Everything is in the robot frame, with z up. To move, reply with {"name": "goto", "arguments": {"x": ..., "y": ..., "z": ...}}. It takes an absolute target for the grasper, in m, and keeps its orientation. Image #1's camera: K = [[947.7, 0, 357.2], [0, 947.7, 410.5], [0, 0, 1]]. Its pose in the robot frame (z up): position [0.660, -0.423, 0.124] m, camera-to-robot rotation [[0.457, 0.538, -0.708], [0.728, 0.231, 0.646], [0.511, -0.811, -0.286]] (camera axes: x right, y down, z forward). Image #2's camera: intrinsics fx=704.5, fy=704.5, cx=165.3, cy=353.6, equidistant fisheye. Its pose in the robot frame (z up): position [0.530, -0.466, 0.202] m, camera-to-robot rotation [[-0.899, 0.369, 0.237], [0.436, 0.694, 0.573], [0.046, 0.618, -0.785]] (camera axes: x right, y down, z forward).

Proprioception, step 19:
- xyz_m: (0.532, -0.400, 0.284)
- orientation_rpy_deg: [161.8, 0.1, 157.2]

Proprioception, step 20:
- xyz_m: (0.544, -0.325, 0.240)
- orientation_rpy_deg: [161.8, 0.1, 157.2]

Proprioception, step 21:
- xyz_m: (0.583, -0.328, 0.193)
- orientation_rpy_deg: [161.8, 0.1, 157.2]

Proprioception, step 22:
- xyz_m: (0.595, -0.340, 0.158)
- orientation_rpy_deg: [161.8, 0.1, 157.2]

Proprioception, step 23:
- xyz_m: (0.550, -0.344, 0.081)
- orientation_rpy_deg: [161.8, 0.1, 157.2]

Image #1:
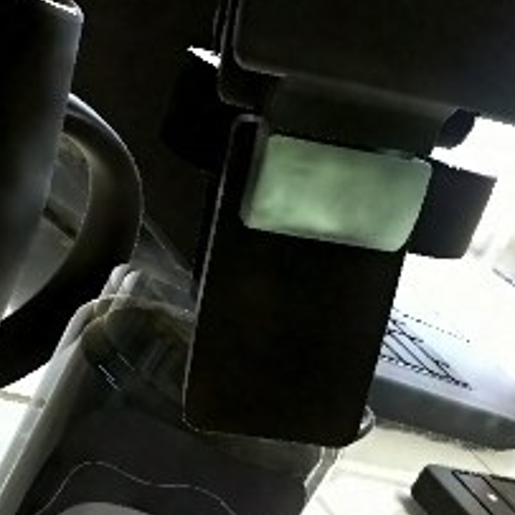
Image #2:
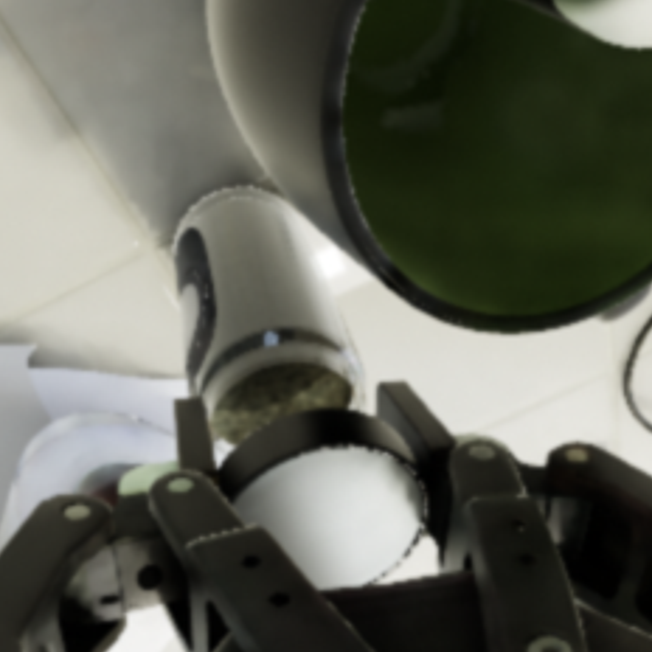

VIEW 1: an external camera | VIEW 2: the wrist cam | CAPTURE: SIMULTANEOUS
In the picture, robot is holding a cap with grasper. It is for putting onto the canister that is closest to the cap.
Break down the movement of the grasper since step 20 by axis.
(0.006, -0.019, -0.159)
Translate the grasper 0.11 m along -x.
{"name": "goto", "arguments": {"x": 0.440, "y": -0.344, "z": 0.081}}
